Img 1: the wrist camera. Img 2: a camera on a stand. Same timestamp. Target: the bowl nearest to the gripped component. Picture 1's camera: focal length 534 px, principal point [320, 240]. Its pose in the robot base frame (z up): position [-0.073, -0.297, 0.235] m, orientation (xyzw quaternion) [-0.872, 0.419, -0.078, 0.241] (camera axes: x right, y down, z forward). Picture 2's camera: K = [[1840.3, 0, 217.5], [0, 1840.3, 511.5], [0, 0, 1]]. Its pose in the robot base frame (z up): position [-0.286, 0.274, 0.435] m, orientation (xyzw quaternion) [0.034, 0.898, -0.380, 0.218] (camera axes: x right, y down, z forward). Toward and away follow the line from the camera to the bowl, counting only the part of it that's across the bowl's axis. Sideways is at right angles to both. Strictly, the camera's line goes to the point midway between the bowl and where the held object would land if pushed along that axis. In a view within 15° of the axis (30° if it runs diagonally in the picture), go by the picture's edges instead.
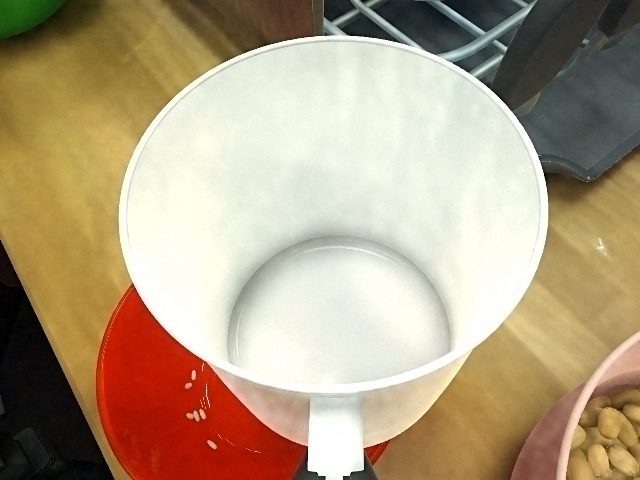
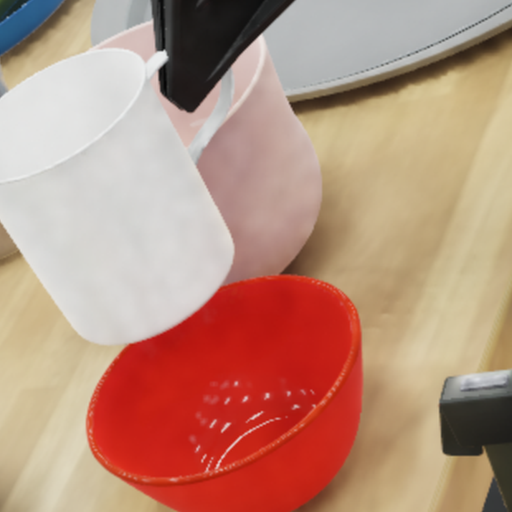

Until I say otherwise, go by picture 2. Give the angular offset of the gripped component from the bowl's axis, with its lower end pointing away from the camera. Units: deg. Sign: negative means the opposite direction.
-1

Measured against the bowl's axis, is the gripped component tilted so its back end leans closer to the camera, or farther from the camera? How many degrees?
1° farther

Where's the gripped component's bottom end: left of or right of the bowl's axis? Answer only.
left

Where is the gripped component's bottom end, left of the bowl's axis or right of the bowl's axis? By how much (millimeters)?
4.6 mm left

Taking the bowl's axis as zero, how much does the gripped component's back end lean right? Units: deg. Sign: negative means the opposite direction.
0

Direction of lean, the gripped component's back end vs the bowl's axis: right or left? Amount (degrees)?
0°

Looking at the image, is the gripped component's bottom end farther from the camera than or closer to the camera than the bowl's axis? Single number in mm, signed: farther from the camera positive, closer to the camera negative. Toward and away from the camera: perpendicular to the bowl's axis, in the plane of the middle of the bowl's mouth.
31.1
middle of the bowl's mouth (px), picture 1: [252, 353]
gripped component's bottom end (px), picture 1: [338, 334]
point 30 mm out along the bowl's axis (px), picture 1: [235, 323]
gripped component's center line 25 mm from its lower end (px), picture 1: [336, 302]
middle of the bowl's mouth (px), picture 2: [221, 374]
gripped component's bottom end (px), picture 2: [155, 287]
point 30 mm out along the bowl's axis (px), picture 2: [186, 314]
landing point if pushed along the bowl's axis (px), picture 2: [187, 340]
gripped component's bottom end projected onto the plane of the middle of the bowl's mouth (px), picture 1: [340, 360]
